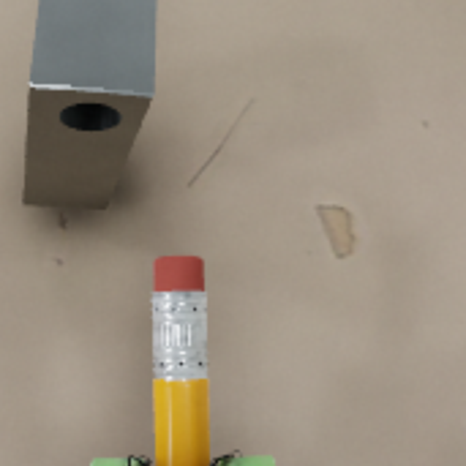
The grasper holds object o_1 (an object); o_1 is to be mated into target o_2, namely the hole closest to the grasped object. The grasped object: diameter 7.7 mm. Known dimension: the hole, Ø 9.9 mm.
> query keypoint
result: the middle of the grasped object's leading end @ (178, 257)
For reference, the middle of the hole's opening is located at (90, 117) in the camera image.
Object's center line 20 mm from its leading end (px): (181, 402)
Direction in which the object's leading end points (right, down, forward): [-0.02, -1.00, -0.03]
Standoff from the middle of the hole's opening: 25.0 mm
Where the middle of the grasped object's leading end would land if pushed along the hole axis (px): (179, 98)
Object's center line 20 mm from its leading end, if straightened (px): (178, 402)
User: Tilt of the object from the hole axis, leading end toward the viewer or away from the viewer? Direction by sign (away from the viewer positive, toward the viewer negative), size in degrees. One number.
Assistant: -8.8
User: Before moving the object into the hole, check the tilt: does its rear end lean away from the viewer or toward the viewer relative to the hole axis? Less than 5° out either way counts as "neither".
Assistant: Away
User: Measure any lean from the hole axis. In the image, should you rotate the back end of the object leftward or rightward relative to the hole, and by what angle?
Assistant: Leftward, 1.8°
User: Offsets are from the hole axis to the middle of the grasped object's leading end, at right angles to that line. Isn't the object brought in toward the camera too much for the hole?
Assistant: Yes
